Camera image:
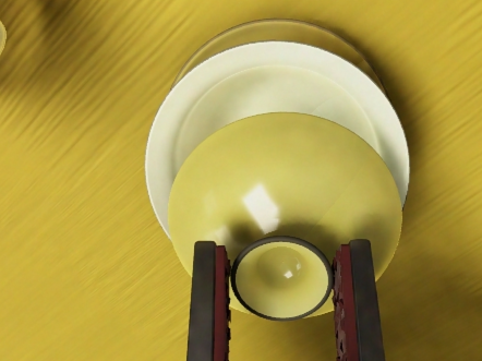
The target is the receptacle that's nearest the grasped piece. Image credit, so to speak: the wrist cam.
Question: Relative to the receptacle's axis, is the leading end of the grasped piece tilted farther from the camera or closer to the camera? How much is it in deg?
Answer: Closer, 3°
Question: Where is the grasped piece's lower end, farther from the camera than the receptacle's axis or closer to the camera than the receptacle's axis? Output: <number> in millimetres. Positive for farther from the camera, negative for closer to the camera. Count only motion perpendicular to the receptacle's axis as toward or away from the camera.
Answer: 9
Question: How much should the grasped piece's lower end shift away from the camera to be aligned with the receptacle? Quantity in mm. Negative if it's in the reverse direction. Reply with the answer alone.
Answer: -9
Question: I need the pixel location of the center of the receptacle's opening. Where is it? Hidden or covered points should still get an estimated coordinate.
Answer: (276, 182)
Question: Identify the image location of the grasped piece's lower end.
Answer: (284, 226)
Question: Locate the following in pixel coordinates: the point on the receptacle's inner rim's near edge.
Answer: (288, 46)
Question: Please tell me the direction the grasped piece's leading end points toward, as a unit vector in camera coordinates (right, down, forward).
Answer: [0.03, -0.51, 0.86]
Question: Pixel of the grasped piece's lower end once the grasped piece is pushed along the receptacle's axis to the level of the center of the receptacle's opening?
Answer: (285, 208)
